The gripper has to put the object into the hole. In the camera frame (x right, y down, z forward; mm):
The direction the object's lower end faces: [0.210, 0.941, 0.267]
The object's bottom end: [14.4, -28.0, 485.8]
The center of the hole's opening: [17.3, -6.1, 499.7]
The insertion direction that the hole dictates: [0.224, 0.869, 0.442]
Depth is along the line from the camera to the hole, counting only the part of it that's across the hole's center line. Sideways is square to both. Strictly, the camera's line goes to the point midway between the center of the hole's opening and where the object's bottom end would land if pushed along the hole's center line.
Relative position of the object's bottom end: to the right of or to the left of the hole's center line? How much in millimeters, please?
right, 3 mm

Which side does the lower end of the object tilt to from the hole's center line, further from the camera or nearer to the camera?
nearer

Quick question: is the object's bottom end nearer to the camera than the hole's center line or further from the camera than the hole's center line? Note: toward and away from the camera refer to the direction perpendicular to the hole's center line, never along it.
nearer

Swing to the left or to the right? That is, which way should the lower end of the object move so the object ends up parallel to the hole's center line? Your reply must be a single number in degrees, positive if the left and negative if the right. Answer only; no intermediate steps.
-1
